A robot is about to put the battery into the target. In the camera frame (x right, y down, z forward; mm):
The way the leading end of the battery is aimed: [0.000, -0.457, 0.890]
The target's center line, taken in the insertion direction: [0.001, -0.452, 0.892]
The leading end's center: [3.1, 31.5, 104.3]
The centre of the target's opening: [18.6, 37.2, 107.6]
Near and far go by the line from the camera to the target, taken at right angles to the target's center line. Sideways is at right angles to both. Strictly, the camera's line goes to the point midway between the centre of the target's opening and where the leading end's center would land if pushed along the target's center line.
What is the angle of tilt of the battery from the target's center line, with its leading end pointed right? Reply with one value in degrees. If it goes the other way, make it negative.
0

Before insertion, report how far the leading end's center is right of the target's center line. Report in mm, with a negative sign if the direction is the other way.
-14

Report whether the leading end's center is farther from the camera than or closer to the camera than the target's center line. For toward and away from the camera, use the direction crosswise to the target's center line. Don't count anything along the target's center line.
closer
